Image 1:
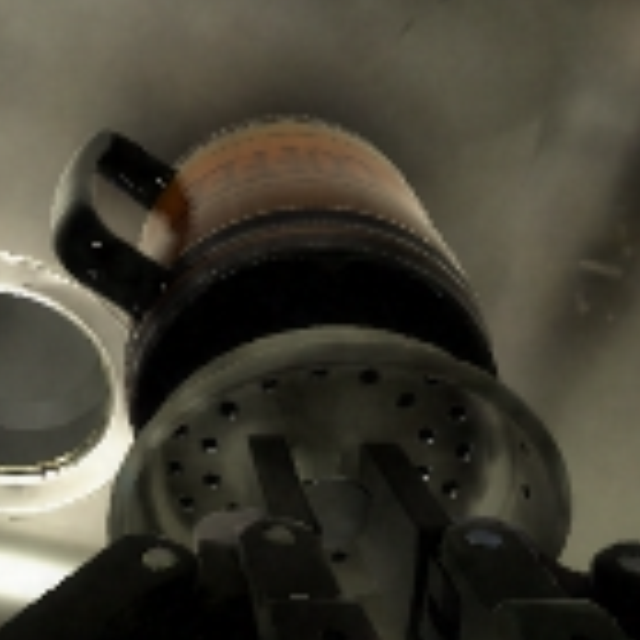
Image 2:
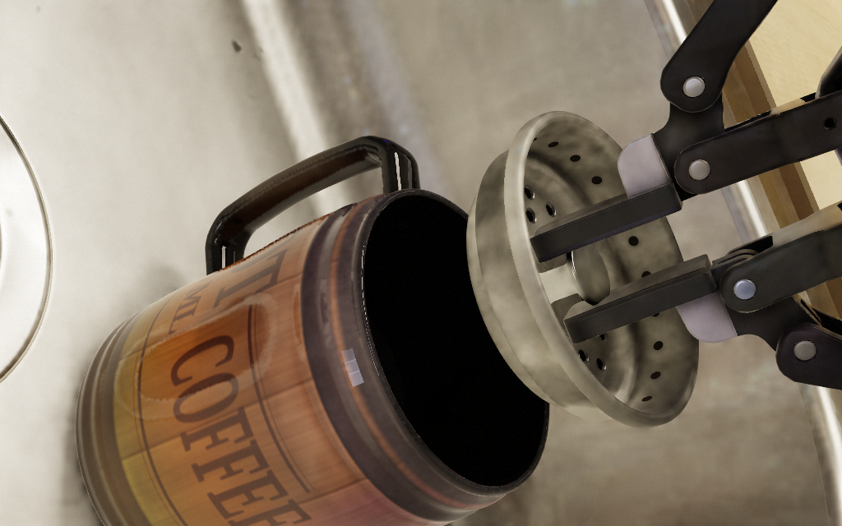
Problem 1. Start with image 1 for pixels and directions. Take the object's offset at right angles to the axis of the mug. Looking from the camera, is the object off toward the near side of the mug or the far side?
Near side
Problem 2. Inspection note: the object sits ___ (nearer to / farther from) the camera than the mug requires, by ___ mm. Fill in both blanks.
Nearer to, 6.3 mm
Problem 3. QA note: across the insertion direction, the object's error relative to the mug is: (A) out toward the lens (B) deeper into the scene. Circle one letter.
A
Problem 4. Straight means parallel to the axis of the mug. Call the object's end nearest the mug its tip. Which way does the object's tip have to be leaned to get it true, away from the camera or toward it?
Away
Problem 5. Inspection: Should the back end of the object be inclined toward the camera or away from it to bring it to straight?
The back end should be inclined 4° toward the camera.
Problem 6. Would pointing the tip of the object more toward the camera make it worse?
Yes
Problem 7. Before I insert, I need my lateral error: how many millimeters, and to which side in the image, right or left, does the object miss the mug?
1.0 mm, left
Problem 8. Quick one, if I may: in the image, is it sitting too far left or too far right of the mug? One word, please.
left
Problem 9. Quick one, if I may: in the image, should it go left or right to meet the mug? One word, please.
right
